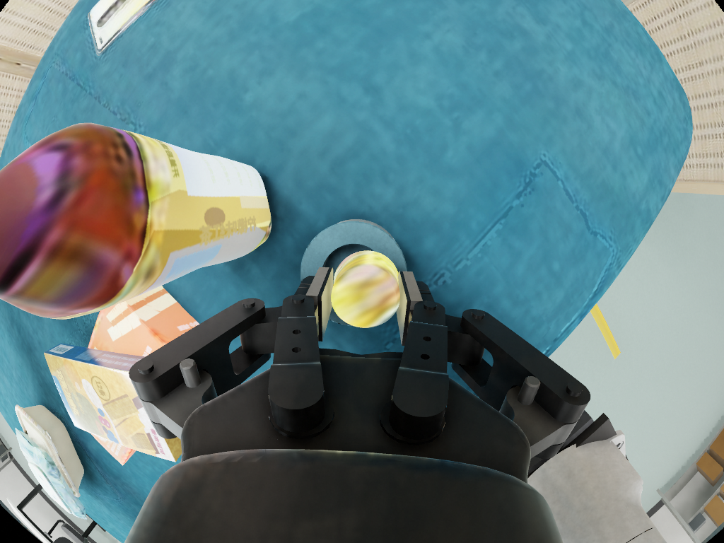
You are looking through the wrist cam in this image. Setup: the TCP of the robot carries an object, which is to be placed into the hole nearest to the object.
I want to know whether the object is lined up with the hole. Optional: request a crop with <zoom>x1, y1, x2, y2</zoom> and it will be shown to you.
<zoom>260, 170, 430, 340</zoom>
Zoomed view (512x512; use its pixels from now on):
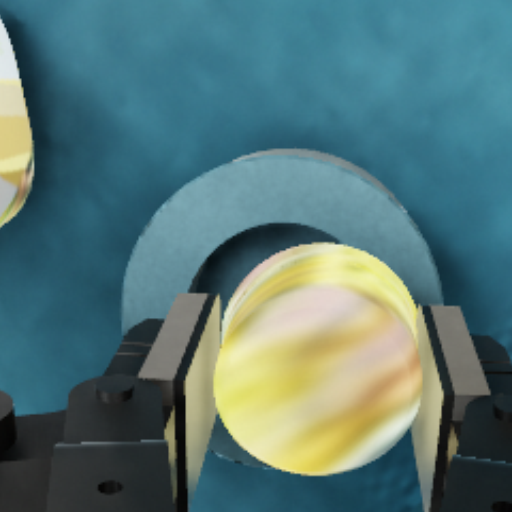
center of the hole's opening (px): [280, 318]
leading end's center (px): [319, 334]
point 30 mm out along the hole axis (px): [269, 357]
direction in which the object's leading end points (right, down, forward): [0.04, -0.36, 0.93]
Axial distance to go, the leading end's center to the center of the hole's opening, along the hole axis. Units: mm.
Can't tell exactly when looking along the axis: about 9 to 29 mm. A side view would help.
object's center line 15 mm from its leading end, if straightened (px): [318, 356]
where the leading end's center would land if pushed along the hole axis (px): [322, 309]
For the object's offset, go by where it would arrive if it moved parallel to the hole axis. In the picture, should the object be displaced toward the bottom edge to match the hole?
Yes
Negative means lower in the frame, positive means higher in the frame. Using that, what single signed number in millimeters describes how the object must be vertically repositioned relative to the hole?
-2 mm
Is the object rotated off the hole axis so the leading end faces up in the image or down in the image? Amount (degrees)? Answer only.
9 deg up
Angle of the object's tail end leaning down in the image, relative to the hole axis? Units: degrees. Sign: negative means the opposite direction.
9
